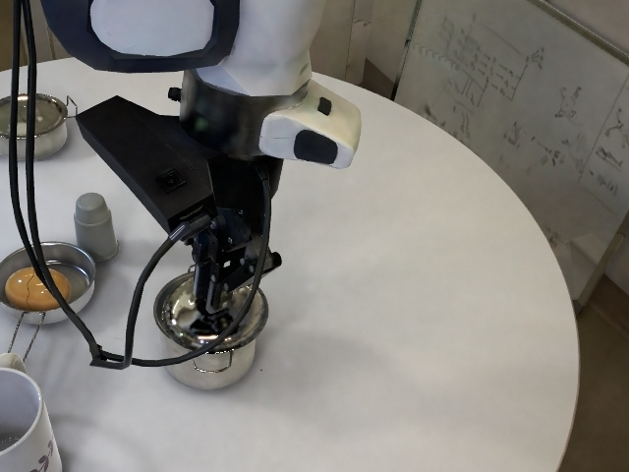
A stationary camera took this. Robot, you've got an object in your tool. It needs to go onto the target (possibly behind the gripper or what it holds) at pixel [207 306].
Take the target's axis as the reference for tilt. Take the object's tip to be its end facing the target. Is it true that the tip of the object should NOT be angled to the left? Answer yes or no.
no
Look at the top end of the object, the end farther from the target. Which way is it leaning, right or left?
Left
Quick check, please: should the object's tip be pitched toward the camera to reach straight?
Yes
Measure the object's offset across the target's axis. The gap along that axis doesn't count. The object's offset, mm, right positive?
7 mm
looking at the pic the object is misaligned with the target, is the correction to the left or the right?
to the left
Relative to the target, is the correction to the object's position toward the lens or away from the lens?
Away from the lens
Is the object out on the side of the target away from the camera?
No
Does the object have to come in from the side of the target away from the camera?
No
